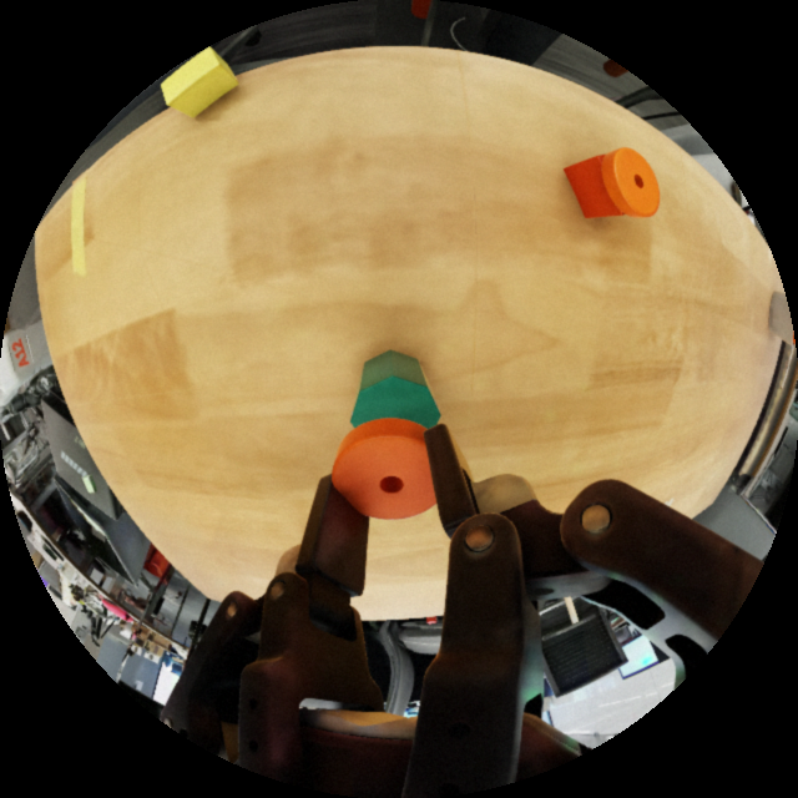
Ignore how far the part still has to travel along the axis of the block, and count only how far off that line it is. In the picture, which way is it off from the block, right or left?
left
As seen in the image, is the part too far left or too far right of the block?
Too far left
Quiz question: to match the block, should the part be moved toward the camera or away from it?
Away from it
